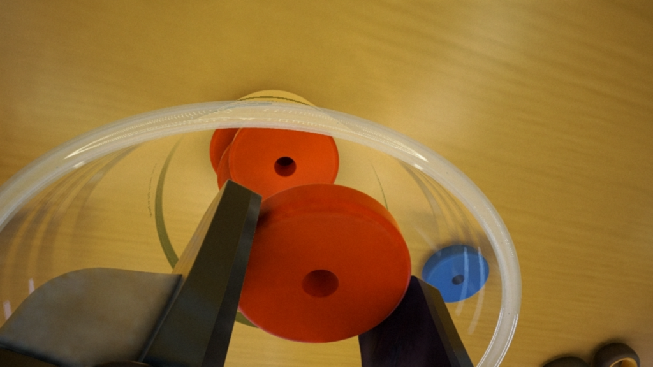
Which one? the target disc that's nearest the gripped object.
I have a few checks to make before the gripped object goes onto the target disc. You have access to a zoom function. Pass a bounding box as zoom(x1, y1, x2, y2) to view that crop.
zoom(160, 7, 520, 367)
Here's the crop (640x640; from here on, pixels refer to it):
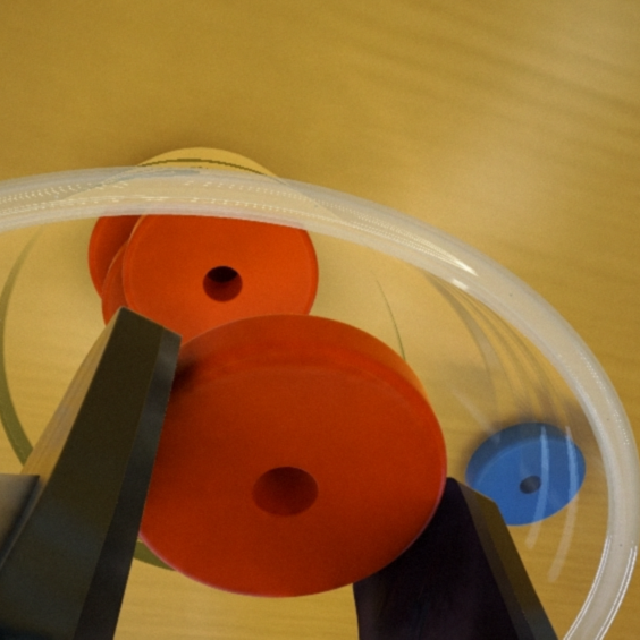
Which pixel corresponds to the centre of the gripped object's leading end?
(282, 440)
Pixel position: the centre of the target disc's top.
(222, 284)
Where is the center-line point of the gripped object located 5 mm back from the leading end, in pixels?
(283, 467)
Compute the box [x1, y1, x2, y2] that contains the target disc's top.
[122, 190, 318, 366]
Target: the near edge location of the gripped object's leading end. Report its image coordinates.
(272, 308)
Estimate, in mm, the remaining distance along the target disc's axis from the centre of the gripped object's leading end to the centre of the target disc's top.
47 mm
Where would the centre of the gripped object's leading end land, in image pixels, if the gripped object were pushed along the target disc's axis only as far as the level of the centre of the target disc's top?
(257, 284)
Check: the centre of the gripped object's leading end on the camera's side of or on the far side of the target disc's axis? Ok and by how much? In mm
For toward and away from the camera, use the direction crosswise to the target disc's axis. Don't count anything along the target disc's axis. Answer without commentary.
1 mm to the far side
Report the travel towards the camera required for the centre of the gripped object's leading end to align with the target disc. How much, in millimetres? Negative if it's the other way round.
1
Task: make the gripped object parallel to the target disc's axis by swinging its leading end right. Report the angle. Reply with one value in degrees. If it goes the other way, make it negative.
-4
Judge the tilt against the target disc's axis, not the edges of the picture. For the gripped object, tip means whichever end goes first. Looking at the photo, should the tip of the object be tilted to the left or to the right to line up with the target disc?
To the left.
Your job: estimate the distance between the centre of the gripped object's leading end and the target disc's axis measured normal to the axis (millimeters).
7
